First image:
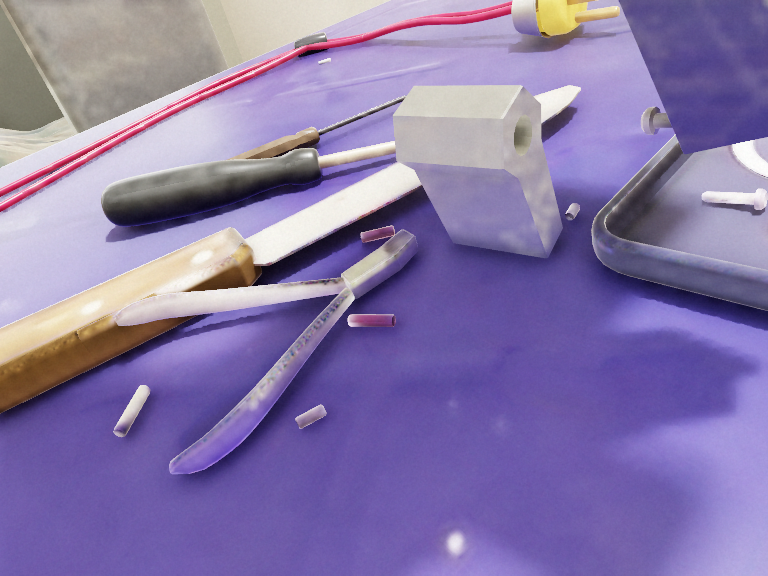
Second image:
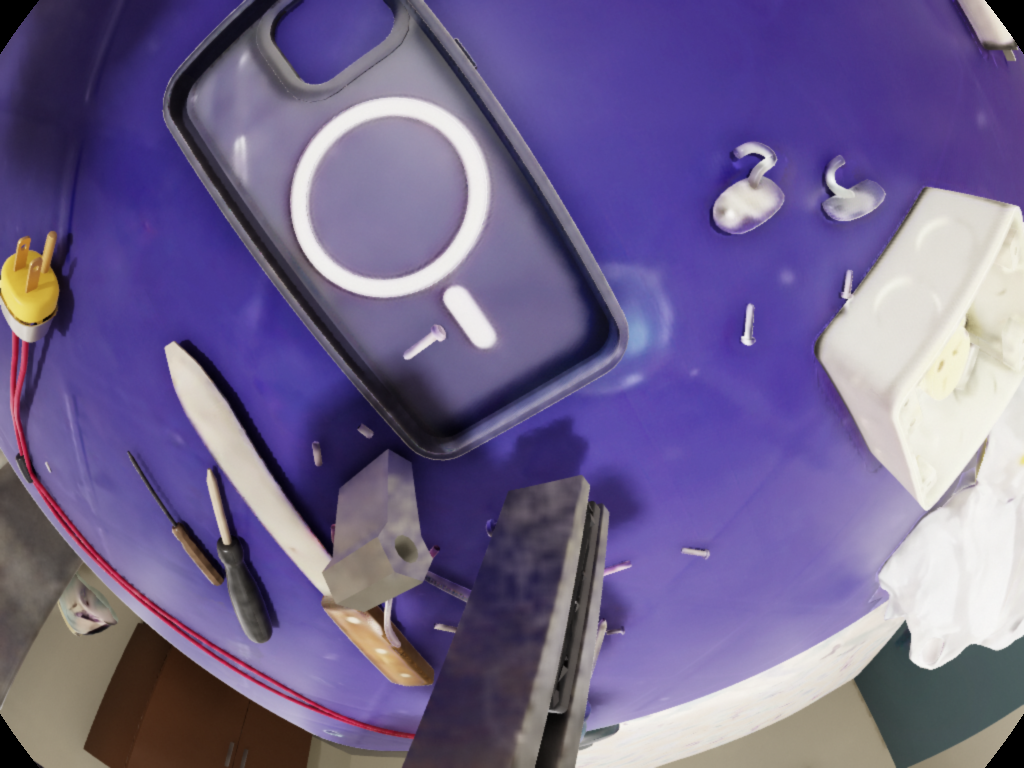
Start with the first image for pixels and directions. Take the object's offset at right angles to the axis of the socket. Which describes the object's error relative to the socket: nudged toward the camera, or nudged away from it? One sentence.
It's nudged toward the camera.
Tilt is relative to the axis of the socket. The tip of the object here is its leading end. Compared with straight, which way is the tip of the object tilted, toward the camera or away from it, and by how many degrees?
Away from the camera, 9°
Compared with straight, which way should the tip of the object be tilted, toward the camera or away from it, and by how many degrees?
Toward the camera, 9°
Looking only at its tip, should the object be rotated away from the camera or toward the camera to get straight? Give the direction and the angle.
Toward the camera, 9°
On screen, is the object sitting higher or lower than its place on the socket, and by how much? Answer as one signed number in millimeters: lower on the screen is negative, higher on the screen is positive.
+4 mm
